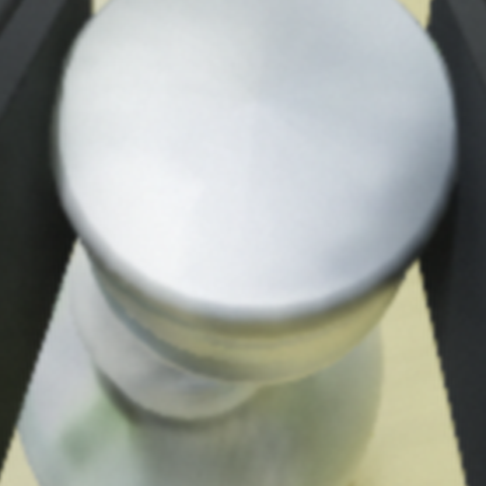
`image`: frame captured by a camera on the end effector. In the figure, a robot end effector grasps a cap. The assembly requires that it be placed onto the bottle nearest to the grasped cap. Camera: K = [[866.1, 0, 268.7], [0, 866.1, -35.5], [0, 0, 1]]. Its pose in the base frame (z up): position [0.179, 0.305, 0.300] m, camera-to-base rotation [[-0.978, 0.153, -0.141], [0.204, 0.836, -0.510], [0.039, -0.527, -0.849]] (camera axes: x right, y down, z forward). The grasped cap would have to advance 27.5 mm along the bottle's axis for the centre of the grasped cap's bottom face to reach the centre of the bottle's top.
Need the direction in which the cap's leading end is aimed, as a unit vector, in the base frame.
[0.01, 0.06, -1.00]
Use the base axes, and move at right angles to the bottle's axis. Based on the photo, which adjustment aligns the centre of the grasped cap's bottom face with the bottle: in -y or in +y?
-y
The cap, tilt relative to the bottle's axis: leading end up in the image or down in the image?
down
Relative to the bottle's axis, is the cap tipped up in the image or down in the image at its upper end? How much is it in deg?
up, 3°
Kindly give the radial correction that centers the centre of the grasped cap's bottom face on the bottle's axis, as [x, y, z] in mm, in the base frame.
[6.7, -2.0, 0.0]
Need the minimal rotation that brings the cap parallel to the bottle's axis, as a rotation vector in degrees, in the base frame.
[-3, 1, 0]
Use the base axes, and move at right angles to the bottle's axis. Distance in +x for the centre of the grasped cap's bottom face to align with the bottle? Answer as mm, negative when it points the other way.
6.7
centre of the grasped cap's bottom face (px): [249, 212]
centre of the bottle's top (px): [185, 273]
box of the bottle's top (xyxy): [69, 163, 299, 401]
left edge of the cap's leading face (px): [88, 210]
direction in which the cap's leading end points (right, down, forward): [-0.04, 0.58, 0.82]
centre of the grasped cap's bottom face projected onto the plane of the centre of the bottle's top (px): [244, 279]
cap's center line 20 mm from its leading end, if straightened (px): [255, 132]
